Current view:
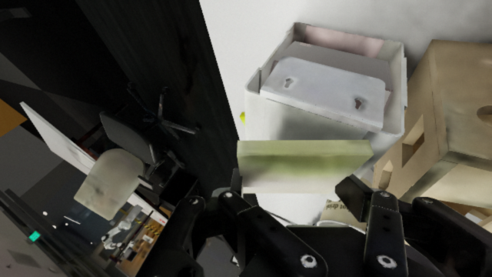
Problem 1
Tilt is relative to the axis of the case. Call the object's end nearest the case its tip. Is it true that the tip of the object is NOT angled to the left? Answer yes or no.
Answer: no
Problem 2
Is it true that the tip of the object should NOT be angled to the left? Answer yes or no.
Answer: yes
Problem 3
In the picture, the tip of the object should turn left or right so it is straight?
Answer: right
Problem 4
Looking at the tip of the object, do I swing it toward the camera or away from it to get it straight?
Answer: Away
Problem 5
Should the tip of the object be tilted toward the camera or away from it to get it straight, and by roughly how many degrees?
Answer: Away from the camera, 7°
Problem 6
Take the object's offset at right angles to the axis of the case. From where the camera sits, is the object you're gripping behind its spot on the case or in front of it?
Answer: In front
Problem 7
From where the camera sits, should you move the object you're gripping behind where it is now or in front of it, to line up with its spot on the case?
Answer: Behind
